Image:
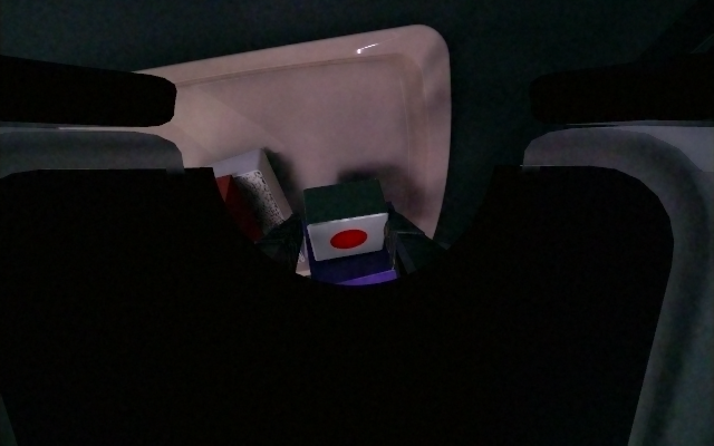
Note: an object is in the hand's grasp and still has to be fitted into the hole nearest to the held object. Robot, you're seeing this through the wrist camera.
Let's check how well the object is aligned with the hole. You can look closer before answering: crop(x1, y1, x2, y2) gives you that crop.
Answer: crop(270, 170, 410, 310)
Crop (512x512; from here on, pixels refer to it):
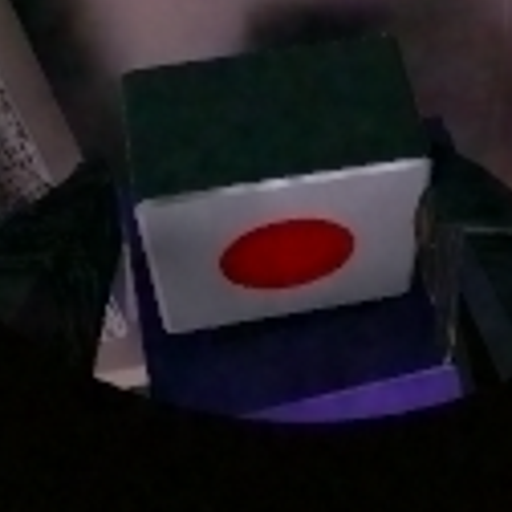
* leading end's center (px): [278, 257]
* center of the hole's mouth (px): [311, 257]
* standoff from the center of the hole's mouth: 1.3 mm
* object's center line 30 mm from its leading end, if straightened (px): [253, 146]
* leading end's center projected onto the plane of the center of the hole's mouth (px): [279, 261]
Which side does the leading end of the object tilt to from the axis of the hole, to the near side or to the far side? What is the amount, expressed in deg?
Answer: 0°
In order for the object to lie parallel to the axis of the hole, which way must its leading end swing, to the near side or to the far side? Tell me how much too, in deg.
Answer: 0°
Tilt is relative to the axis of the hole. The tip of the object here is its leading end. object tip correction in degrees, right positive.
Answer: 4
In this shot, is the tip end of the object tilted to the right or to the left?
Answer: It's tilted to the left.
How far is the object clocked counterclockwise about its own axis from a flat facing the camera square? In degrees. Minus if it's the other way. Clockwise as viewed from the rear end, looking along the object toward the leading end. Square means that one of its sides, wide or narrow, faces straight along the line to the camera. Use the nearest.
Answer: +5
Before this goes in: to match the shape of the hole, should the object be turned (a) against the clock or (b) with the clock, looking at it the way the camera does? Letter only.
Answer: a
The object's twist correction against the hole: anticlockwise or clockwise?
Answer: The twist correction is anticlockwise.
